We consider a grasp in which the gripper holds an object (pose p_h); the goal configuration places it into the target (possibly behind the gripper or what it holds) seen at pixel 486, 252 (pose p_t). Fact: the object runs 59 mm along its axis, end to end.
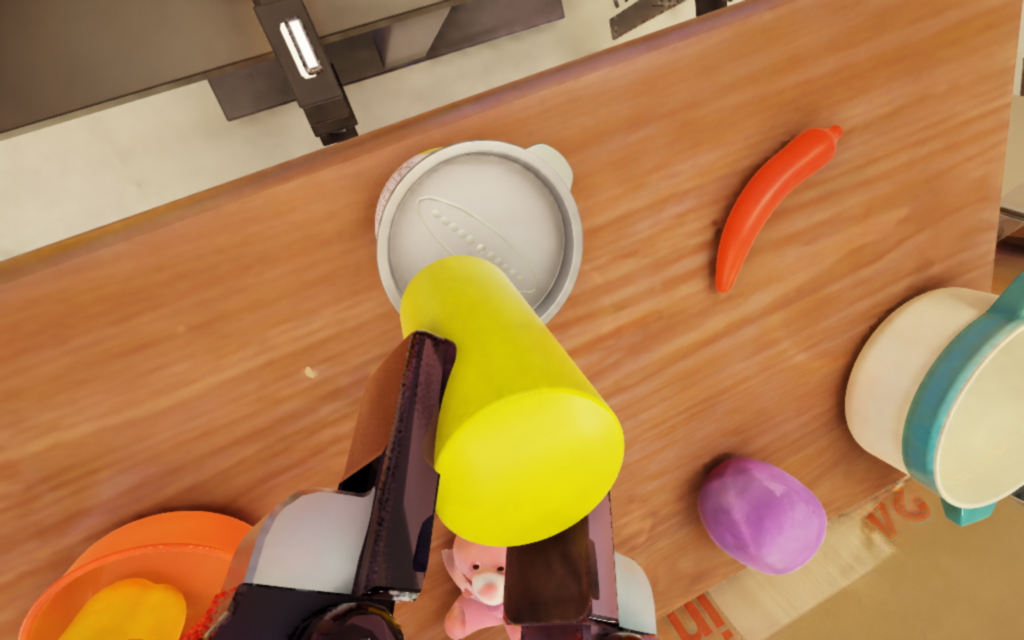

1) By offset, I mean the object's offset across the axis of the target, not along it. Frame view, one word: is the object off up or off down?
down
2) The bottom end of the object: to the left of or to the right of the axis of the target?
Left
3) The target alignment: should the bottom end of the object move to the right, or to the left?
Right
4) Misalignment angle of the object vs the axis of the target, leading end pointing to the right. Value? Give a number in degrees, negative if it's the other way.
+1
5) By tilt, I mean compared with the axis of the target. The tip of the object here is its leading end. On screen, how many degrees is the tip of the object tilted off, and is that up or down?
7°, up
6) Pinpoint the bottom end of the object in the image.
(459,310)
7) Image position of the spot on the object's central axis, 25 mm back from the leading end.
(480,359)
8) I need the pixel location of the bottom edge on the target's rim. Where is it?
(488,341)
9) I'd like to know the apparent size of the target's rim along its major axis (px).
190
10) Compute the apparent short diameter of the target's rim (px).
182
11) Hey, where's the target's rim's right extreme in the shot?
(574,247)
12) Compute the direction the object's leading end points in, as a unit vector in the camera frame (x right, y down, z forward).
[-0.27, -0.43, 0.86]
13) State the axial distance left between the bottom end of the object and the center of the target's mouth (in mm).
28.1
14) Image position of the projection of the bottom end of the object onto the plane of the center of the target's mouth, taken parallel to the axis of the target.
(442,283)
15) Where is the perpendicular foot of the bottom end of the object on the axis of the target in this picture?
(513,273)
